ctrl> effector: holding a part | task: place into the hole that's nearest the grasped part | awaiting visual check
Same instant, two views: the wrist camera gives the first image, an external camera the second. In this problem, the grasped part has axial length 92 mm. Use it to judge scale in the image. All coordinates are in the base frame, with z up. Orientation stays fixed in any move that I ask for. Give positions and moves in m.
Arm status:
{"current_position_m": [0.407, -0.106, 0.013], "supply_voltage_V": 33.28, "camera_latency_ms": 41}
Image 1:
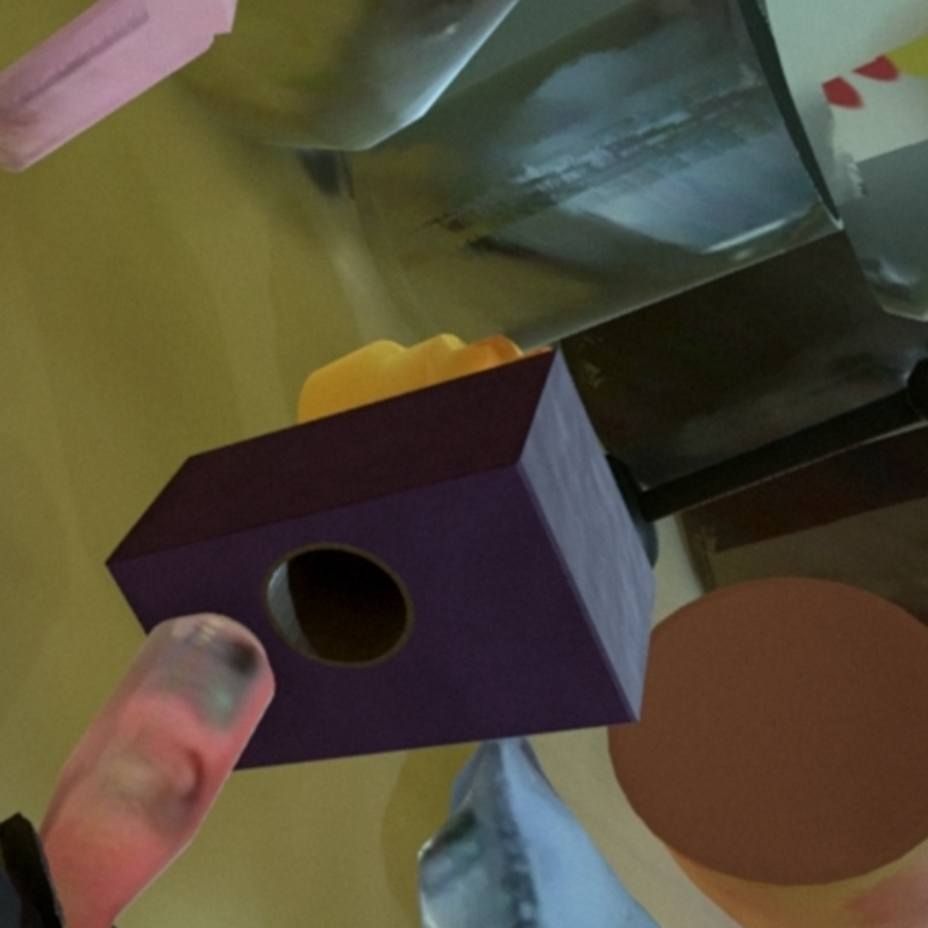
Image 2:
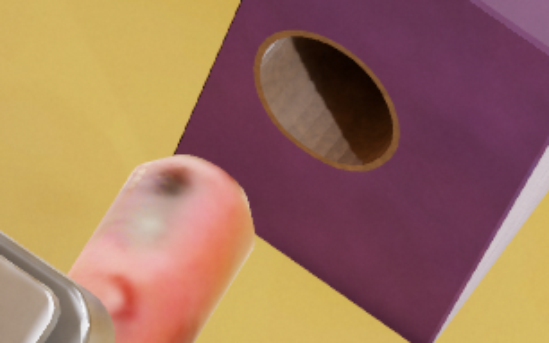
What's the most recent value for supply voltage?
33.28 V
